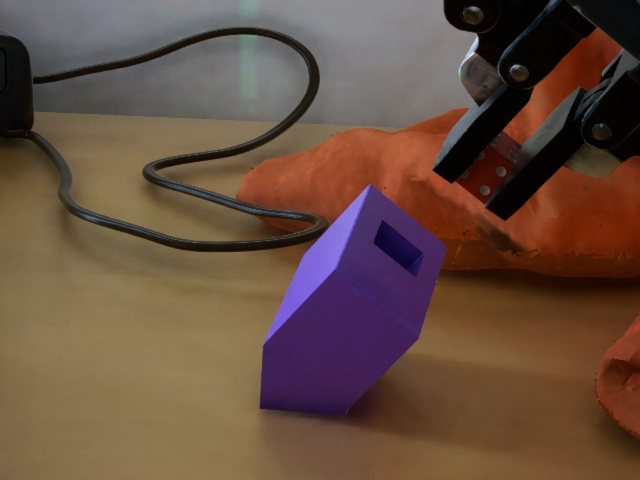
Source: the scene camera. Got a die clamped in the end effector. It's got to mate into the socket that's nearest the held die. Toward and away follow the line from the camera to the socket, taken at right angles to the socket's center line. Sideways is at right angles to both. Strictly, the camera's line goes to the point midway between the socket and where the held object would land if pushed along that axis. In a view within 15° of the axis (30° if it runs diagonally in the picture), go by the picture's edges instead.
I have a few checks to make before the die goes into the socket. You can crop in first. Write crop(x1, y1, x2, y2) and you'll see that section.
crop(340, 100, 560, 320)
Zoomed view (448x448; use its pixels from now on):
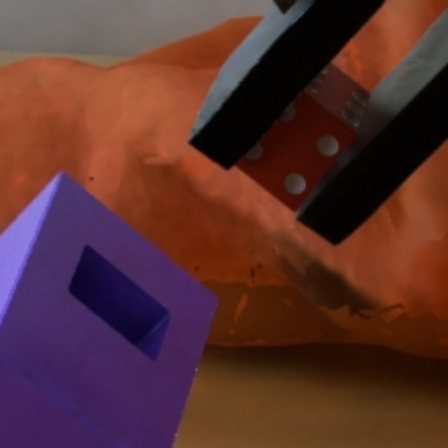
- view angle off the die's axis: 65 degrees
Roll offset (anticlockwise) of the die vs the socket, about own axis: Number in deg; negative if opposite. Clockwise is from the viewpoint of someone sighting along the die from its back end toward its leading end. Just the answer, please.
-5
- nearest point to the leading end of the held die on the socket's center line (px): [248, 168]
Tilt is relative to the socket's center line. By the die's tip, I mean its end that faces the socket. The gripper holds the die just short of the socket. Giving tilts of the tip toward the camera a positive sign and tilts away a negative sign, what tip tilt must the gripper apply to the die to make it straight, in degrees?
+2°
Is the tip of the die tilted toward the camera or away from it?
away
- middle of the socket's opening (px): [120, 302]
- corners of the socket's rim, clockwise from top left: [85, 242], [171, 313], [155, 363], [67, 291]
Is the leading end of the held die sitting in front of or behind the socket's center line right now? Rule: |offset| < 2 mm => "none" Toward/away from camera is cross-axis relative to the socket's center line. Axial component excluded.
behind
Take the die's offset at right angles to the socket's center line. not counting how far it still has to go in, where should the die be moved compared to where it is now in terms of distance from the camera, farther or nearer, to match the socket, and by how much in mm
nearer, 5.5 mm
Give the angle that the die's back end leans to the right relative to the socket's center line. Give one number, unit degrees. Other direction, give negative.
-3
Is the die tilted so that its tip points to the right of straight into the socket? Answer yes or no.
yes
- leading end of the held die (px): [270, 167]
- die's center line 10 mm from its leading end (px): [314, 115]
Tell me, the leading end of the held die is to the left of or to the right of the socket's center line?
right
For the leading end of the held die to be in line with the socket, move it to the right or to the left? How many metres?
left, 0.0020 m
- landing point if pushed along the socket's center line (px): [142, 300]
